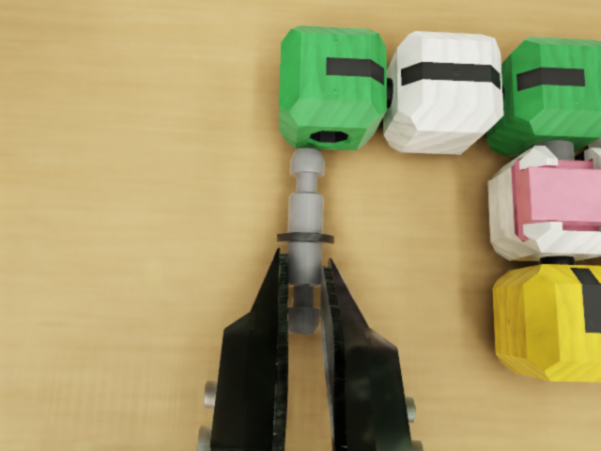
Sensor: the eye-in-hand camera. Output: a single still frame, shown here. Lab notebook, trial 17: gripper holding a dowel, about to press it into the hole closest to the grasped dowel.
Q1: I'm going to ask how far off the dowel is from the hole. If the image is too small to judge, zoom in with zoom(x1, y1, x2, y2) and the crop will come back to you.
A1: zoom(200, 90, 400, 290)
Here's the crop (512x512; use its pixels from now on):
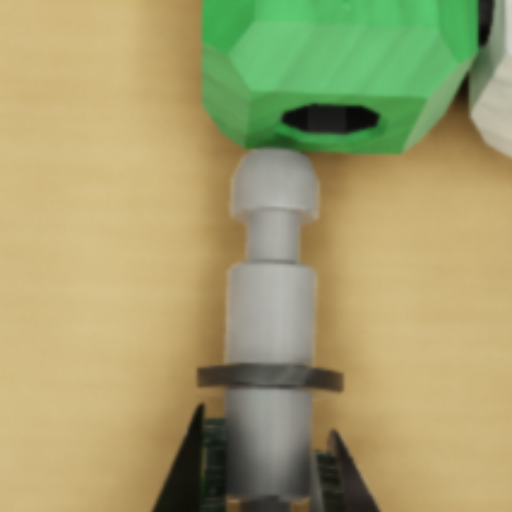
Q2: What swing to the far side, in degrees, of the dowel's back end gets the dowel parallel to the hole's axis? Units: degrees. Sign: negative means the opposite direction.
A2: 0
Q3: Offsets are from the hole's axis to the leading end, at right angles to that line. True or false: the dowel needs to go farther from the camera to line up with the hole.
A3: False
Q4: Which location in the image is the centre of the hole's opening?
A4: (330, 122)
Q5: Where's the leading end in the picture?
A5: (275, 156)
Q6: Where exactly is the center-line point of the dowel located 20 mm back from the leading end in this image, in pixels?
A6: (270, 329)
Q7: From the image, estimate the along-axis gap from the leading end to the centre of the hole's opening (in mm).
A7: 2.6 mm
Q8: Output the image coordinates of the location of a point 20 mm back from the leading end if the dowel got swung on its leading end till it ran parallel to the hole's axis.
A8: (271, 329)
